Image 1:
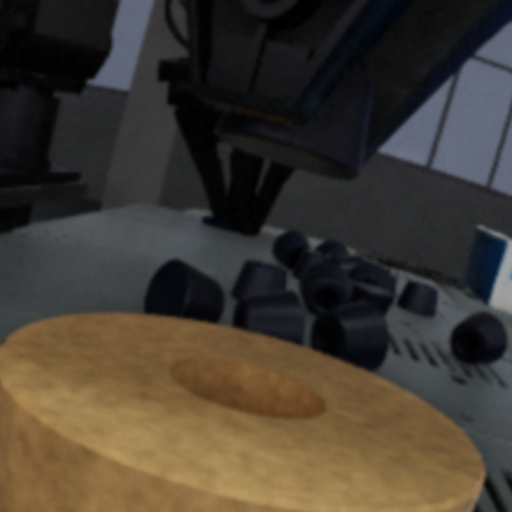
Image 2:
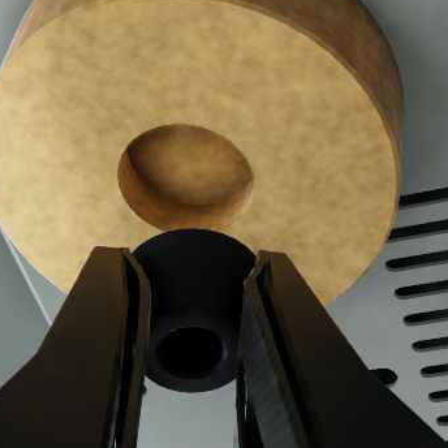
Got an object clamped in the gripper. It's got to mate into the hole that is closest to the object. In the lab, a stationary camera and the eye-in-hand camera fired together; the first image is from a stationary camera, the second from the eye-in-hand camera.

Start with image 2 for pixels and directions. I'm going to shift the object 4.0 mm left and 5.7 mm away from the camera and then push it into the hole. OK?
No. Swing the object's tail end 7 deg left, pivoting on its leading end. Then make that move, and slide it straight in.

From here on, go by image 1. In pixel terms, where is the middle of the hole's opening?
(247, 386)

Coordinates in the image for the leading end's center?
(285, 156)

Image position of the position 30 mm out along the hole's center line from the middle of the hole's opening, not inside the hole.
(315, 142)

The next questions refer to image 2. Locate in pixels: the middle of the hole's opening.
(185, 181)

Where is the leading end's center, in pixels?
(192, 283)

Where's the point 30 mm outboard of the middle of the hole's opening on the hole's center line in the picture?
(151, 321)

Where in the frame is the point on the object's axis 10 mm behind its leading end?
(191, 337)

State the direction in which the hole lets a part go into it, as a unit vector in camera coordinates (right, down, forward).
[0.15, -0.64, 0.76]

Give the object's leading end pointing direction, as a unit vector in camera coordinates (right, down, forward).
[0.03, -0.65, 0.76]

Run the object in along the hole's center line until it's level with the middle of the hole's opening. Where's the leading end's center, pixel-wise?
(220, 156)

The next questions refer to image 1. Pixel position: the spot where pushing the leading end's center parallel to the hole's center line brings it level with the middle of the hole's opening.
(229, 367)

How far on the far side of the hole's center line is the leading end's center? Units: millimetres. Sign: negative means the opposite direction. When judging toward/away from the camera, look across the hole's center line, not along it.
6.3

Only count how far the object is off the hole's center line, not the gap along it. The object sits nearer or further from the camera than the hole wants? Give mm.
Further, 6.3 mm.
